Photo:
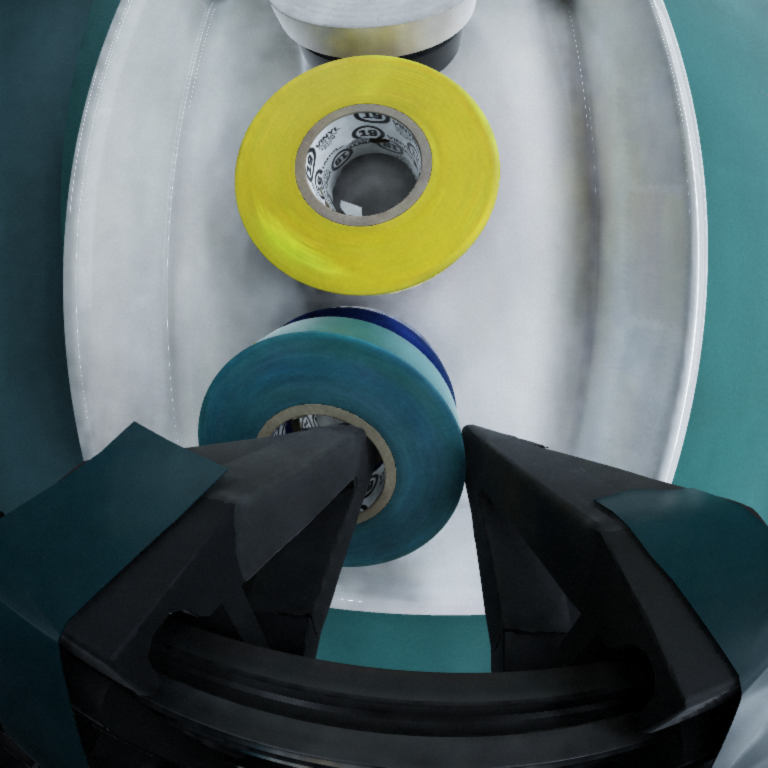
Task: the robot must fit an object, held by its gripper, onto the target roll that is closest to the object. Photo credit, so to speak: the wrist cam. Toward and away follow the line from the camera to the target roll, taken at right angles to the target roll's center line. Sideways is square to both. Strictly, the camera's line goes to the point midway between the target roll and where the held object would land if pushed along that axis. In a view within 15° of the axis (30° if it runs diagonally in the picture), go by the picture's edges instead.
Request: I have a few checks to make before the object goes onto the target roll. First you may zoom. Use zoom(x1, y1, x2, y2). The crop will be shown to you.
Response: zoom(140, 260, 500, 620)
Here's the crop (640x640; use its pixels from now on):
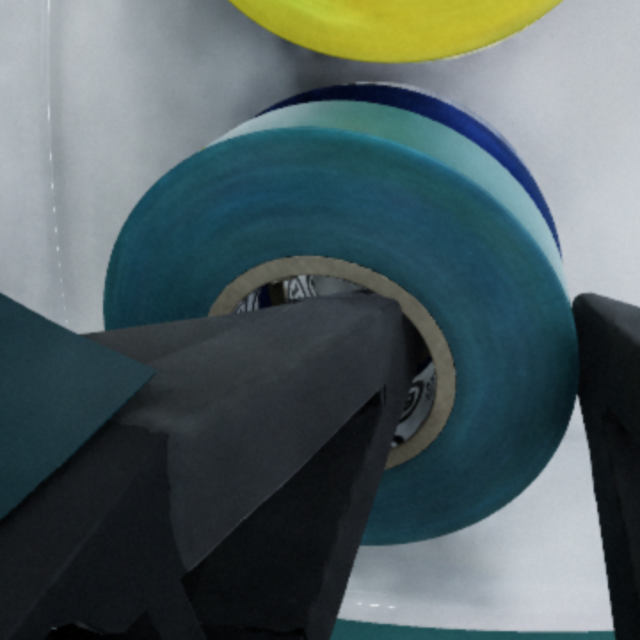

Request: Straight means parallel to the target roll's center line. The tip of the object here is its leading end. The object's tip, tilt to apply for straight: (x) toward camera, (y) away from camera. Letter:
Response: y

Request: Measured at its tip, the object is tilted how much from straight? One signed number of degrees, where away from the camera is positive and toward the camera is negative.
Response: -7.7°

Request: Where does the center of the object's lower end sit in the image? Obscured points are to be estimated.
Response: (349, 315)

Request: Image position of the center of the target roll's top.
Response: (362, 286)

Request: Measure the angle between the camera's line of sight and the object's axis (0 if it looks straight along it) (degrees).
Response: 31.2°

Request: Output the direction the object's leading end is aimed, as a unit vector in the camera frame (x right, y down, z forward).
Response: [0.09, -0.35, 0.93]

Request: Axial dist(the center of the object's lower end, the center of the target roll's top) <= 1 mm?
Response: no

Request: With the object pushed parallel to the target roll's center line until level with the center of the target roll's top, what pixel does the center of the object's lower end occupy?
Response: (364, 287)
